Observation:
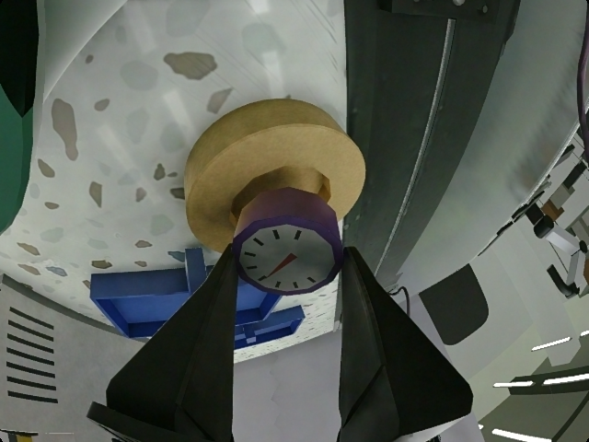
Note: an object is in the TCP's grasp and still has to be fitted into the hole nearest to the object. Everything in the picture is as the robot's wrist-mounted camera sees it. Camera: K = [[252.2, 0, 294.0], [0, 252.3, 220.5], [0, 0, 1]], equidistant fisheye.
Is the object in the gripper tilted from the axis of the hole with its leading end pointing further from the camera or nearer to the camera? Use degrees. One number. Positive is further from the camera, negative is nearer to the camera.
21
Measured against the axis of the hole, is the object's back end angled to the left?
yes
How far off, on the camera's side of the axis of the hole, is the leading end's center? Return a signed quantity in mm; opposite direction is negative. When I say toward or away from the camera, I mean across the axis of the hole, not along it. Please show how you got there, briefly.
Leading end at (288, 231), hole at (282, 207)
Gap along the axis ≈ 13.0 mm
Pushed straight in, it lands at (280, 210)
Its miss has a component of 2.0 px further from the camera
Scale that way ≈ 1.23 px/mm
Offset = 2.0 / 1.23 = 1.6 mm
Final answer: -1.6
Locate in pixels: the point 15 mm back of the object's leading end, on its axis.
(287, 253)
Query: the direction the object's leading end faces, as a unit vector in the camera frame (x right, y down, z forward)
[0.01, -0.61, 0.80]
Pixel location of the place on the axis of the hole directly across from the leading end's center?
(290, 228)
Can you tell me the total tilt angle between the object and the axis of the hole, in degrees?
26 degrees
